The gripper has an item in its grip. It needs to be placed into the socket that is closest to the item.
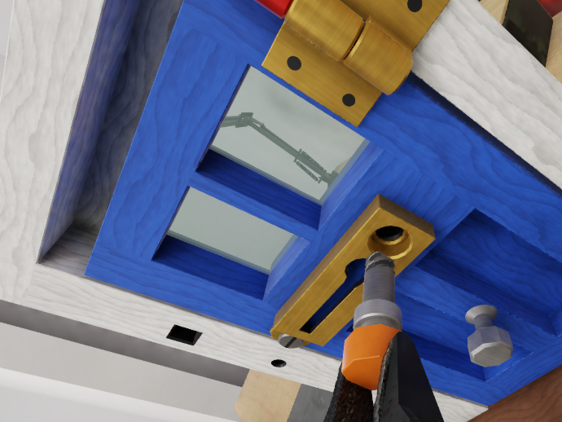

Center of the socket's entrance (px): [390, 242]
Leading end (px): [380, 252]
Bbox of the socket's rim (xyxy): [369, 226, 410, 257]
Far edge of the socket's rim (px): [390, 257]
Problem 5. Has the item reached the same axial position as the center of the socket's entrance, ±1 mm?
No
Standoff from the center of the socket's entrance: 6 mm
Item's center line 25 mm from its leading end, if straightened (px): [382, 298]
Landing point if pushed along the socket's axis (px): [380, 241]
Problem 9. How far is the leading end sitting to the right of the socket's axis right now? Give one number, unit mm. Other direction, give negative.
-4
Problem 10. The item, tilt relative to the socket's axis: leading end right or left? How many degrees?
3° right
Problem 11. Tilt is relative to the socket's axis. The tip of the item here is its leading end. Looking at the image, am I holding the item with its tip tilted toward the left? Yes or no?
No
